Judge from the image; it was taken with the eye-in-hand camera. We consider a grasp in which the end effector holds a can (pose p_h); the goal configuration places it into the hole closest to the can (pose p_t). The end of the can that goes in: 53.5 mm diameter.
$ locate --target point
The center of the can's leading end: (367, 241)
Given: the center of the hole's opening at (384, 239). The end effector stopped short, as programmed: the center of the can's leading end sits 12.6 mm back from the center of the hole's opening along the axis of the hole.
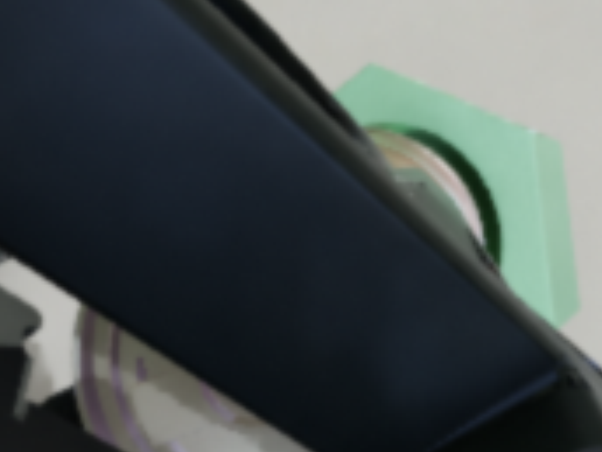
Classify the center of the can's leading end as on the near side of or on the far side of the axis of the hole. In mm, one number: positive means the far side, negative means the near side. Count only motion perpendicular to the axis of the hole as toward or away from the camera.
-1

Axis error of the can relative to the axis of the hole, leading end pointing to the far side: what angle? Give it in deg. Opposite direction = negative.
+5

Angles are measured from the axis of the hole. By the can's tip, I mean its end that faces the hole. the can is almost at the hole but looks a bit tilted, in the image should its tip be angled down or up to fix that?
its tip should be angled down.

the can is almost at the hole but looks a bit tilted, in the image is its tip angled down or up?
its tip is angled up.
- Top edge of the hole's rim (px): (365, 124)
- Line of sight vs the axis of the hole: 21°
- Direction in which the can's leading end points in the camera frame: [0.31, -0.08, 0.95]
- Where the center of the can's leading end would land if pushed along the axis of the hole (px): (386, 238)
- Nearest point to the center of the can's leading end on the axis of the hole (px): (365, 242)
